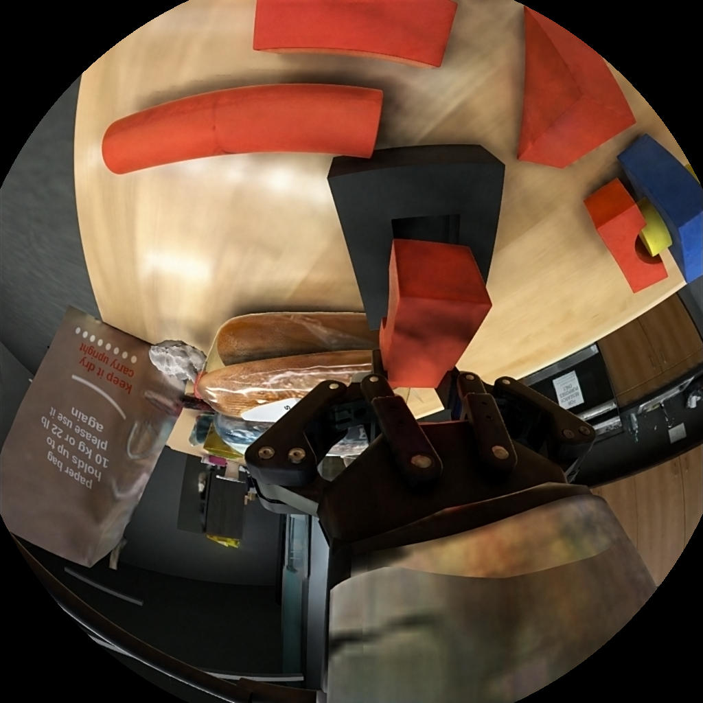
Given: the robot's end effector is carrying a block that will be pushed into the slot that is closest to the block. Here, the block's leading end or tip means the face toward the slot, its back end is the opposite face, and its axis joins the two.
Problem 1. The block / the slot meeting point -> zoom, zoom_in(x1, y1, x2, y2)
zoom_in(290, 140, 540, 390)
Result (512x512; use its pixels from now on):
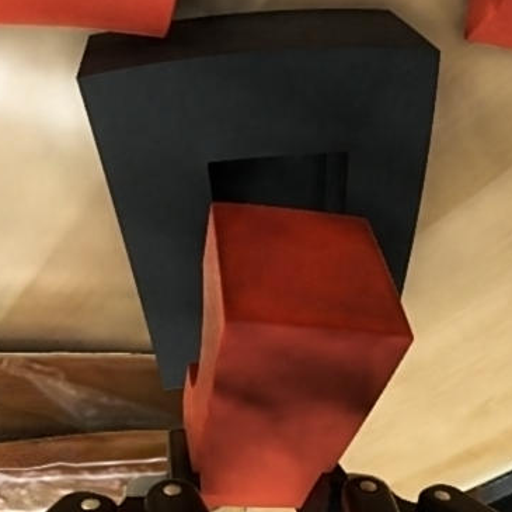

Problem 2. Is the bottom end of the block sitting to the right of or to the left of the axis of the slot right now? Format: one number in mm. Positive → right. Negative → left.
-8.9

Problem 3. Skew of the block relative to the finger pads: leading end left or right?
Right

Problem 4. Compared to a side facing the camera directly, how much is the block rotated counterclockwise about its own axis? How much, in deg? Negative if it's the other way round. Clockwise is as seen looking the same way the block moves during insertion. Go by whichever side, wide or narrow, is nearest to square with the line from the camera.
-17.4

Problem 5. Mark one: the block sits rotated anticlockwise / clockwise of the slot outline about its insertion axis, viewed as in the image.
clockwise

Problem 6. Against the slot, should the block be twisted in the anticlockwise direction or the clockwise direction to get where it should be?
anticlockwise

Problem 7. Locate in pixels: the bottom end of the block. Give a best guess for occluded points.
[262, 320]

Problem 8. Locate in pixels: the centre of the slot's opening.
[281, 263]

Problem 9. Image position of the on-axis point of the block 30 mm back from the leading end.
[275, 413]

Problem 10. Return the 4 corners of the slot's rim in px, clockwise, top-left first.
[207, 162], [348, 151], [332, 339], [229, 348]

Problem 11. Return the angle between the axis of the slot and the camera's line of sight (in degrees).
42.2°

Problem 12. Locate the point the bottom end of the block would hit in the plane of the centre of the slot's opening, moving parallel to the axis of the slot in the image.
[251, 262]

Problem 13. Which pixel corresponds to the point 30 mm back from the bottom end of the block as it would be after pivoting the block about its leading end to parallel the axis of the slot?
[276, 413]
